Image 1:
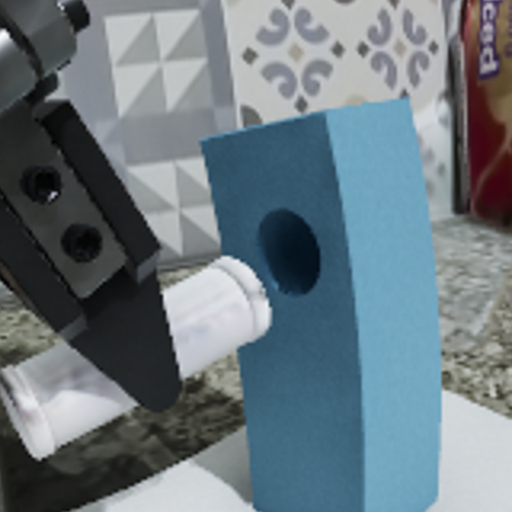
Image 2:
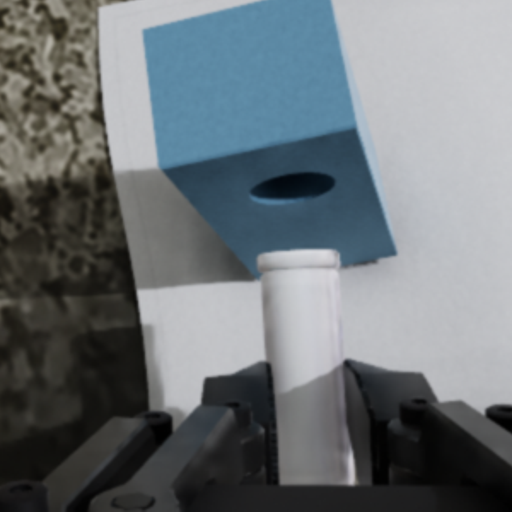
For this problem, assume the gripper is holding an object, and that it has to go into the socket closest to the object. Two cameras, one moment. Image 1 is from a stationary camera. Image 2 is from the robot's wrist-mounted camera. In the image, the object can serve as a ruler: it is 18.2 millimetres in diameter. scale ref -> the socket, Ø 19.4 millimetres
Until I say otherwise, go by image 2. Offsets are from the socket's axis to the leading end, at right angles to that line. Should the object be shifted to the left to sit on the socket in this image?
No

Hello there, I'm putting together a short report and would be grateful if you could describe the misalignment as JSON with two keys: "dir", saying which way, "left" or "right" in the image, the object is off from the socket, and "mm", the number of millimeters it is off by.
{"dir": "left", "mm": 1.3}

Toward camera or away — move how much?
6.1 mm toward the camera.

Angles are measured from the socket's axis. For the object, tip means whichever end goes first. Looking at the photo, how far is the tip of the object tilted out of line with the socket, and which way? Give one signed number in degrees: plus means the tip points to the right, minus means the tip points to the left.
6°

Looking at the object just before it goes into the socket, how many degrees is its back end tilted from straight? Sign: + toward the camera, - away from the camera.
-11°
